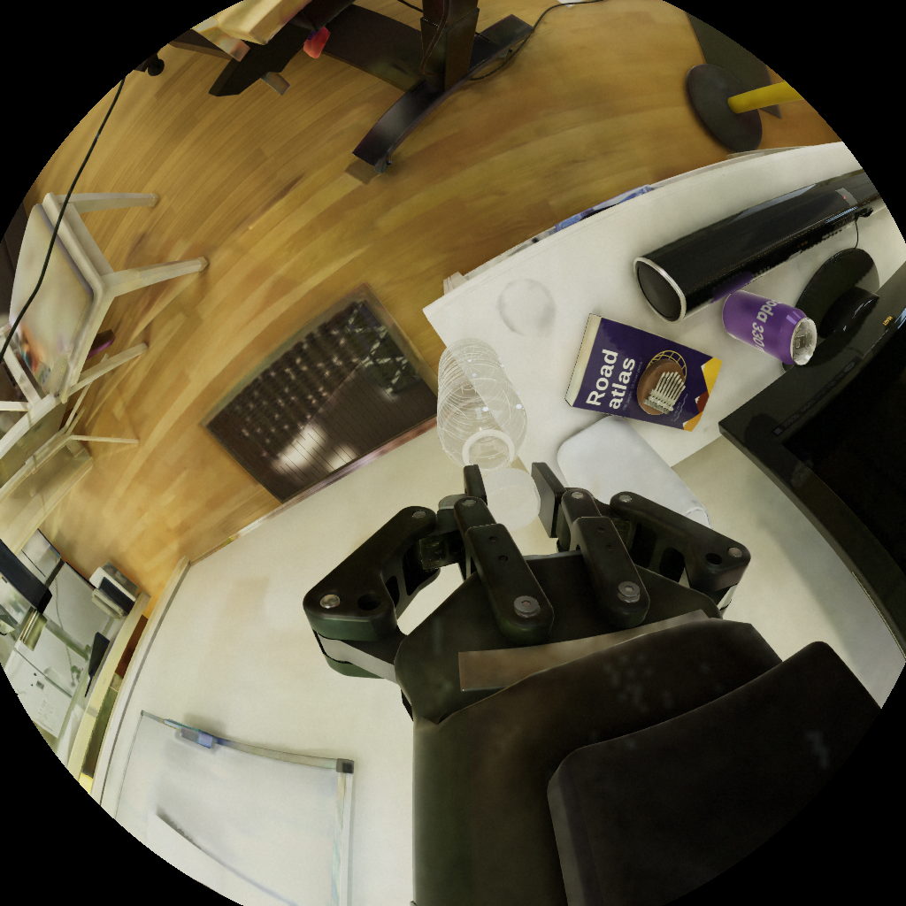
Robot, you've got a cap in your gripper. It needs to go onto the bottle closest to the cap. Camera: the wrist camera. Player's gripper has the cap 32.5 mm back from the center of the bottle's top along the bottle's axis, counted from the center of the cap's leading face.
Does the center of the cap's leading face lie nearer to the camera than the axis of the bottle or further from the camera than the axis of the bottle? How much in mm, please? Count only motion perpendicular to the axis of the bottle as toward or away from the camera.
Nearer, 5 mm
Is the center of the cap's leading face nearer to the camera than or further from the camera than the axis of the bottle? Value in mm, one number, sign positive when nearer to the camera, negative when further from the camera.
5
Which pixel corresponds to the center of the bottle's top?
x=491, y=465
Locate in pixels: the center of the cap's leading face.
x=506, y=492
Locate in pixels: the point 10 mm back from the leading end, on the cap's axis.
x=509, y=505
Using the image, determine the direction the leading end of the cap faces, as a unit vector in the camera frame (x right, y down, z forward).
[-0.03, -0.53, 0.85]
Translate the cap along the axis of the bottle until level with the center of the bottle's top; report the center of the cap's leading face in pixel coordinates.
x=497, y=455
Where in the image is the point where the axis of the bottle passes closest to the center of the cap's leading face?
x=498, y=502
